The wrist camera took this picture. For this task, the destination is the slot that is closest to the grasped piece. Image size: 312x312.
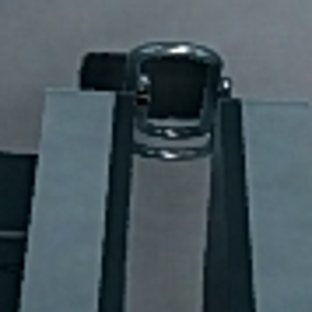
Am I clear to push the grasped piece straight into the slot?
No. Tilt the grasped piece's tail end 18 degrees toward the bottom of the picture, pivoting on its leading end. Move the grasped piece 0.55 cm toward the top of the picture. Then slide it straight in.
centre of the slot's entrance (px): (149, 87)
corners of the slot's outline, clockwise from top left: (78, 51), (222, 57), (220, 122), (76, 117)
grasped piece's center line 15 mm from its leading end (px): (174, 102)
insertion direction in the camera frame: [-0.07, -0.05, 1.00]
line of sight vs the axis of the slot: 1 degree
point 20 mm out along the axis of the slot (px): (152, 89)
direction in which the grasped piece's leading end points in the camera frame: [-0.08, 0.25, 0.96]

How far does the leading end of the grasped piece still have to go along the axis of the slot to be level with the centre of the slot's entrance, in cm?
Hard to tell from nearly end-on: roughly 0.90 to 3.30 cm. A side view would help.
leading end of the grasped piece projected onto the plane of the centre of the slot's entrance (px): (164, 148)
